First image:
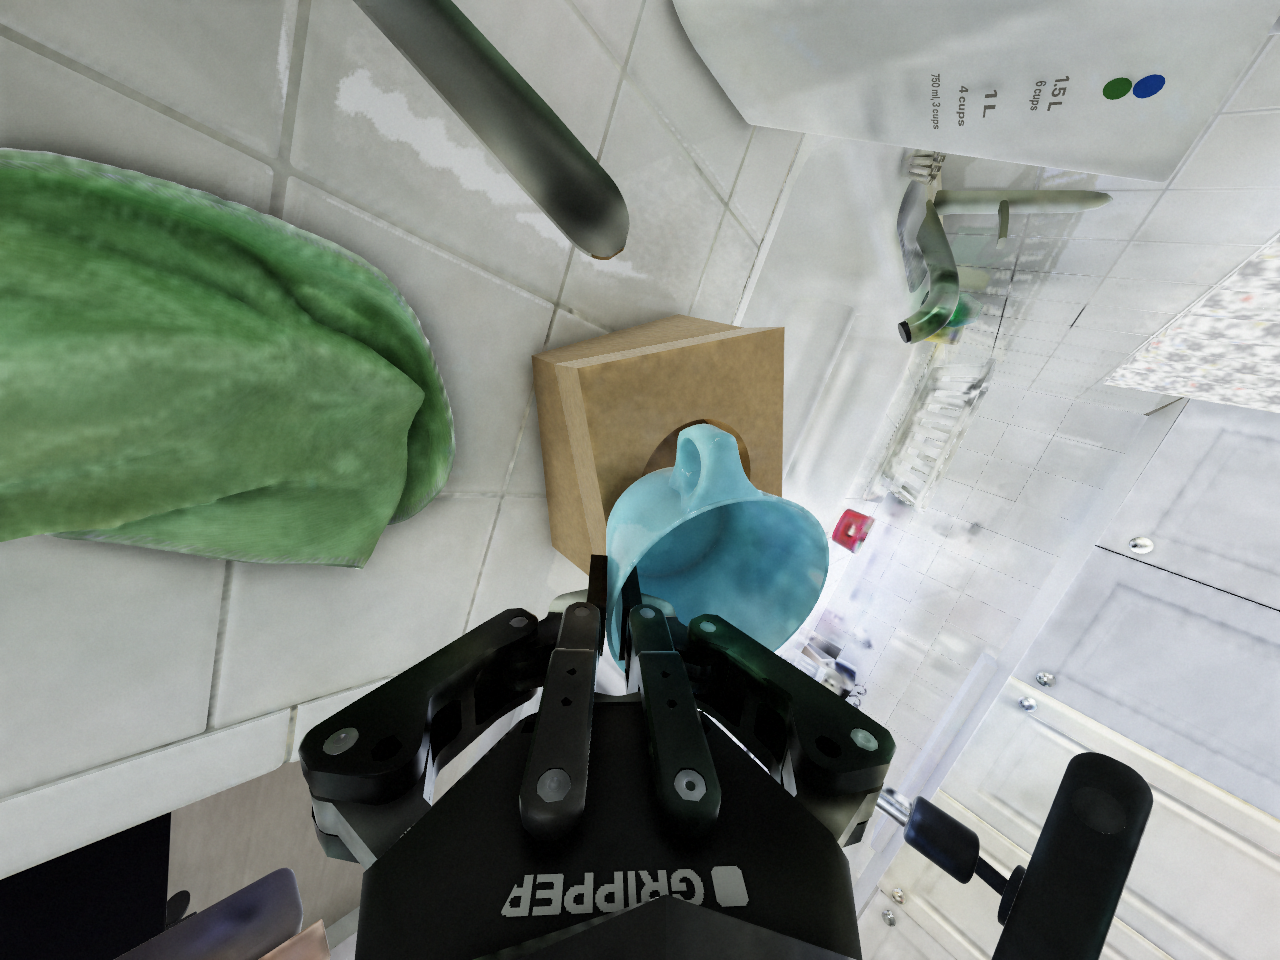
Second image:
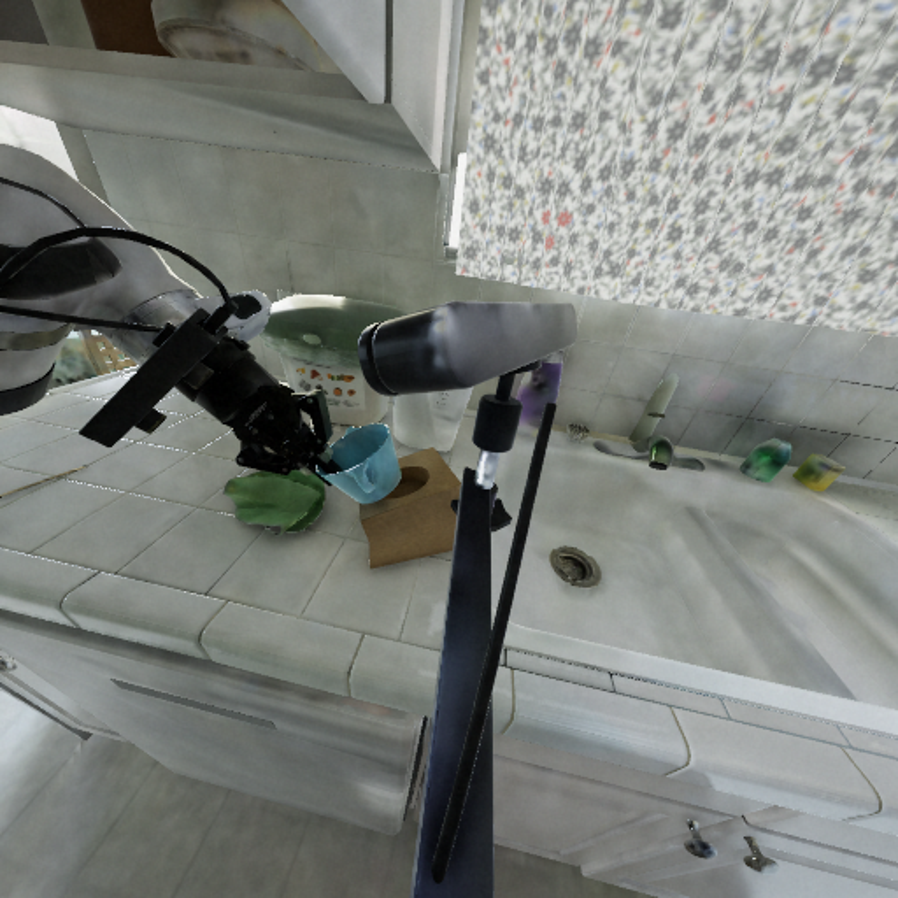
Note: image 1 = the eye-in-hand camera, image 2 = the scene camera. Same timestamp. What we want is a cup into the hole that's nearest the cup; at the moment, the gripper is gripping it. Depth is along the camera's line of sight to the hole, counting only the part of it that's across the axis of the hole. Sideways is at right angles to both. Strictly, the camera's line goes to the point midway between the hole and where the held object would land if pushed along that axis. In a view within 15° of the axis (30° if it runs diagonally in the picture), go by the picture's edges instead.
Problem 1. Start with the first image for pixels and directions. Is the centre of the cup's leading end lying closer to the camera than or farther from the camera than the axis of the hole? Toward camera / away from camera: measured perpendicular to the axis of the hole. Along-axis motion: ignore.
closer
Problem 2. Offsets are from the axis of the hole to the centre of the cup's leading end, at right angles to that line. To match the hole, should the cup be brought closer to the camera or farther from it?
Farther
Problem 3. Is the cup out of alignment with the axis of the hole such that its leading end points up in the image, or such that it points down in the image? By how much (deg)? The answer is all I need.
up, 13°
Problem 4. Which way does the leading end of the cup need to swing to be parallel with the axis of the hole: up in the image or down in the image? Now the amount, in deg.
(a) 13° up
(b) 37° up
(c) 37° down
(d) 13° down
d
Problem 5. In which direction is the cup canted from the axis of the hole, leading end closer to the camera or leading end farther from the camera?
farther
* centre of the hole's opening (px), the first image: (698, 489)
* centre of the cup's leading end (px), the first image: (666, 522)
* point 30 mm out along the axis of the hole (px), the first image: (733, 506)
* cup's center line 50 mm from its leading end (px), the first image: (709, 583)
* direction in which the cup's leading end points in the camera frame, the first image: [-0.31, -0.44, 0.84]
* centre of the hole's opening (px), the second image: (401, 481)
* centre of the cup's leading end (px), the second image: (378, 484)
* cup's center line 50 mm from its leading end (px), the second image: (358, 456)
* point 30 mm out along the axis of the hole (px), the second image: (394, 462)
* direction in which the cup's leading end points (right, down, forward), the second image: [0.37, 0.76, 0.54]
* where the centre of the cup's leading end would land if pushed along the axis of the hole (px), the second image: (381, 490)
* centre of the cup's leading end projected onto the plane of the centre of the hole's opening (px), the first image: (657, 515)
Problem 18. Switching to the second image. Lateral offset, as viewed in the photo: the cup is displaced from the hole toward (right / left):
Left
